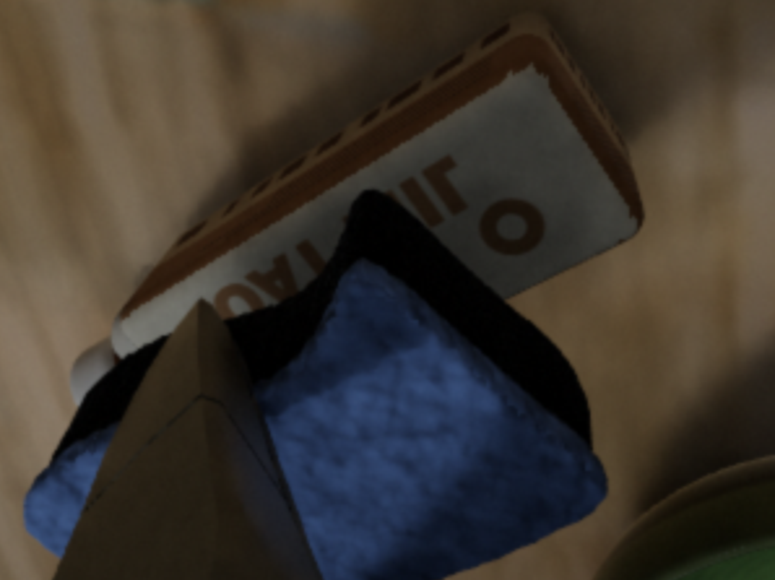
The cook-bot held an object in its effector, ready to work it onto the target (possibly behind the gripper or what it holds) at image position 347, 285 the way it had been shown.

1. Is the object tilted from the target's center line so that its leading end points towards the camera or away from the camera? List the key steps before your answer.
Leading end at (311, 383)
30 mm back along its center line: (297, 465)
If it were straight, that would be at (282, 463)
The difference has a component of 3.5 px towards the camera
At about 3.27 px/mm, that's 3.5 / 3.27 = 1.1 mm
Its back end leans asin(1.1 / 30) = 2° that way, so its leading end points away from the camera
Answer: Away
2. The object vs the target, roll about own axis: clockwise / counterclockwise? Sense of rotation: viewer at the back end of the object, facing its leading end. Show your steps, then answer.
Across its leading end, its midline runs from (203, 287) to (411, 473)
Matched to the target, that would run from (217, 277) to (398, 481)
So it's rolled about 7° counterclockwise
Answer: Counterclockwise
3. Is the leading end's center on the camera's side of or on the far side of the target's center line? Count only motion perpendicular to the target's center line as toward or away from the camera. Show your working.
Leading end at (311, 383), target at (347, 285)
Gap along the axis ≈ 34.3 mm
Pushed straight on, it lands at (338, 313)
Its miss has a component of 29.1 px away from the camera
Scale that way ≈ 2.91 px/mm
Offset = 29.1 / 2.91 = 10.0 mm
Answer: Far side
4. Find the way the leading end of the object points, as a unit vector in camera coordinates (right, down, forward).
[0.14, -0.44, 0.89]
